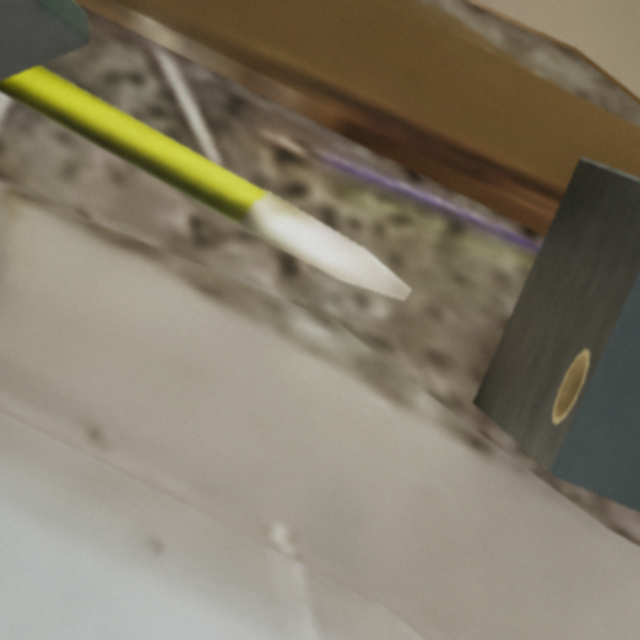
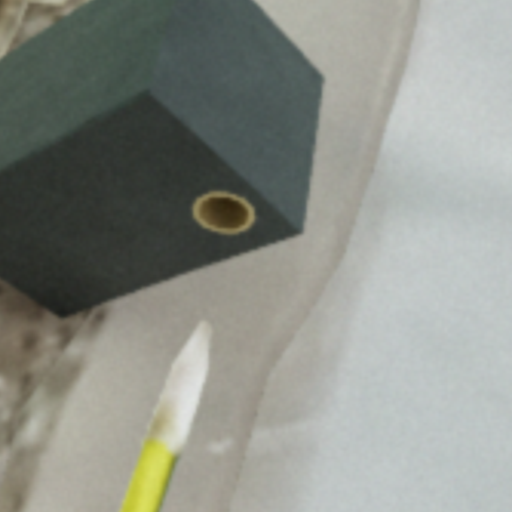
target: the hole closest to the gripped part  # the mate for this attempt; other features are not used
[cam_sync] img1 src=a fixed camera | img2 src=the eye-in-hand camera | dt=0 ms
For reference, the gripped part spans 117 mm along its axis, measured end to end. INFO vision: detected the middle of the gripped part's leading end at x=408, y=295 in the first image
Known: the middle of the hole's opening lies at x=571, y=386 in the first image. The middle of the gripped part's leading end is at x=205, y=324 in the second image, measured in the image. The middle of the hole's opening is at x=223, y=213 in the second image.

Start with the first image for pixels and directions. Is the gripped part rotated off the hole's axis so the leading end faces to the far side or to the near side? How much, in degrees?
4 degrees to the near side
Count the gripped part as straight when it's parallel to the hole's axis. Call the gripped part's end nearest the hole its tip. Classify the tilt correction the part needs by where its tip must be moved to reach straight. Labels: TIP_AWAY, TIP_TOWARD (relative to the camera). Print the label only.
TIP_AWAY
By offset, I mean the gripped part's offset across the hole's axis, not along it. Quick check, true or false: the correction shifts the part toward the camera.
False
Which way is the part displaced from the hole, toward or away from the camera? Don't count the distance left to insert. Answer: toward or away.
toward
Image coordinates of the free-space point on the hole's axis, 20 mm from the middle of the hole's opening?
x=440, y=330
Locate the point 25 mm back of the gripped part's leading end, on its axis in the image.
x=246, y=204
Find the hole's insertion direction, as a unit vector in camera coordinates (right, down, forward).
[0.90, 0.36, 0.24]
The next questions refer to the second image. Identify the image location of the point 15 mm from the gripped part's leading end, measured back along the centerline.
x=177, y=403
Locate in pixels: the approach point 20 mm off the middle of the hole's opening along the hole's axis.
x=205, y=304
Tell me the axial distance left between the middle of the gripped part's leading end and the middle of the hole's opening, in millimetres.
26.8
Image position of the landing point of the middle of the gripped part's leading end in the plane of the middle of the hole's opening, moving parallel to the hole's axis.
x=230, y=197
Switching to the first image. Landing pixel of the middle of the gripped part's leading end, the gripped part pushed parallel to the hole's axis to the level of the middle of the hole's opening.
x=585, y=370
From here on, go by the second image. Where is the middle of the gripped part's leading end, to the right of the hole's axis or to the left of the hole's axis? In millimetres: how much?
0.6 mm right
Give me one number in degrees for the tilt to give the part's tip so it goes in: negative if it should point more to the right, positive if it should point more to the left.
+7°
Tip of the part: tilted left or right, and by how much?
Right by 7°
